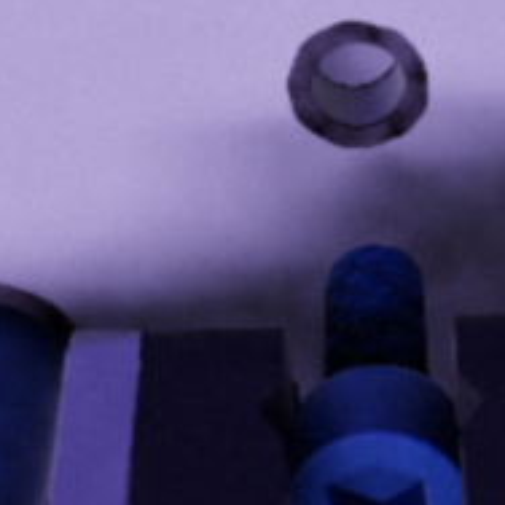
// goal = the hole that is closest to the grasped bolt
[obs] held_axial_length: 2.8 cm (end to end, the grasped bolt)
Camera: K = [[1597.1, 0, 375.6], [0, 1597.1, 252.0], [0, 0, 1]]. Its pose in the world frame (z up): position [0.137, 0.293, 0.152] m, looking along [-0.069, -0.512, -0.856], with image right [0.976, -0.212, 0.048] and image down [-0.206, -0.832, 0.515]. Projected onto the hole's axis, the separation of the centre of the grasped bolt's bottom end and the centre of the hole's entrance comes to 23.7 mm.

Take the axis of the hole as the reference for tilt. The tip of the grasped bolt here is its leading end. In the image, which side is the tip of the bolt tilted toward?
Right
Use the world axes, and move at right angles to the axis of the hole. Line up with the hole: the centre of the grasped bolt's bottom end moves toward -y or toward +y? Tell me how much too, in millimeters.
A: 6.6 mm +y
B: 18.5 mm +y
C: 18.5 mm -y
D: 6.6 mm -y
A
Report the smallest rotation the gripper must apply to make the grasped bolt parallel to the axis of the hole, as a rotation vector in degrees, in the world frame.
[0, 2, 0]
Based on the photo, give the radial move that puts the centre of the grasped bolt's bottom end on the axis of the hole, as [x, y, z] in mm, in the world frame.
[1.0, 6.6, 0.0]
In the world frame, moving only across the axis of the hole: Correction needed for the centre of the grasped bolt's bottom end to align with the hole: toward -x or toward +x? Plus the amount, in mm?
1.0 mm +x
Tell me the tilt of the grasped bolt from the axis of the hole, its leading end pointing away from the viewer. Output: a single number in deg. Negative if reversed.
-1
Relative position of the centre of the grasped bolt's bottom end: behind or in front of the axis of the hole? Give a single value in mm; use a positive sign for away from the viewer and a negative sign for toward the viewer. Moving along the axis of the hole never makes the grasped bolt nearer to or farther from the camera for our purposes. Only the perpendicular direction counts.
6.7
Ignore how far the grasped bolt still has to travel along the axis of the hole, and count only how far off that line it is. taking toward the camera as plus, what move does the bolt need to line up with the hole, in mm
+6.7 mm
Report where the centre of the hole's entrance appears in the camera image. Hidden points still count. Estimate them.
(358, 86)
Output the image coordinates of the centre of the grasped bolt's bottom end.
(374, 281)
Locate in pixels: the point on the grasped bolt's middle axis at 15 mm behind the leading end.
(376, 390)
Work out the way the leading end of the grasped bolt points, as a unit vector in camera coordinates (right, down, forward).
[-0.01, -0.53, 0.85]
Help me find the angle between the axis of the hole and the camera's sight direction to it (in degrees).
25
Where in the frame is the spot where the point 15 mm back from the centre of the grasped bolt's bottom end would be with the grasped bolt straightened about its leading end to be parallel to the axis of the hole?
(384, 388)
